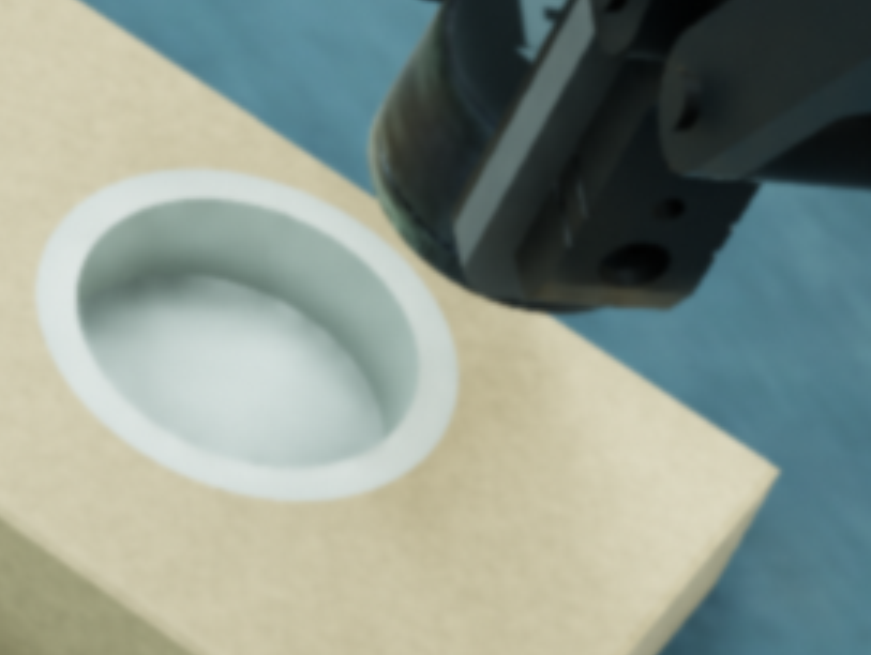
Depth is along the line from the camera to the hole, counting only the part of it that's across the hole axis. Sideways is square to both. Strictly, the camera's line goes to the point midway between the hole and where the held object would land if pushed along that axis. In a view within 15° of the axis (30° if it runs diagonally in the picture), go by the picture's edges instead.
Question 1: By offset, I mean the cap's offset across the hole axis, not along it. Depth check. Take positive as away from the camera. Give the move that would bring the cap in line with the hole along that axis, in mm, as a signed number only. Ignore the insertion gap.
-9.6

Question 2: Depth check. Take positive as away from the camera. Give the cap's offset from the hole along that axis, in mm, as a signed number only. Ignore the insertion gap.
+9.6

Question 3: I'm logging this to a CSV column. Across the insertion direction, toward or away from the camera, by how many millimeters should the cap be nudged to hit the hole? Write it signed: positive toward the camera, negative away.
9.6

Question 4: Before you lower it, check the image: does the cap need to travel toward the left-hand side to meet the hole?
Yes

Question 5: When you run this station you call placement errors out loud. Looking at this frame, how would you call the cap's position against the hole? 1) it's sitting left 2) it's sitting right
2

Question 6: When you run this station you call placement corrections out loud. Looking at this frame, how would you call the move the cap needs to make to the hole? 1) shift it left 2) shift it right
1

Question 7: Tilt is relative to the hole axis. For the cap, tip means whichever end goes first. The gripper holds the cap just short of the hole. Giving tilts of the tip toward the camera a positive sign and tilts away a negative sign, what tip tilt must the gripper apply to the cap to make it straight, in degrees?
+4.1°

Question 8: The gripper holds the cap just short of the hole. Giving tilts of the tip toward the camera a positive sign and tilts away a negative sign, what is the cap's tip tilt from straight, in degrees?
-4.1°

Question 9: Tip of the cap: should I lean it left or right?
Right.

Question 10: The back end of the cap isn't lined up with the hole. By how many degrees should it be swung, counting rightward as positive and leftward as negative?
-2.1°

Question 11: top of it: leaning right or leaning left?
right
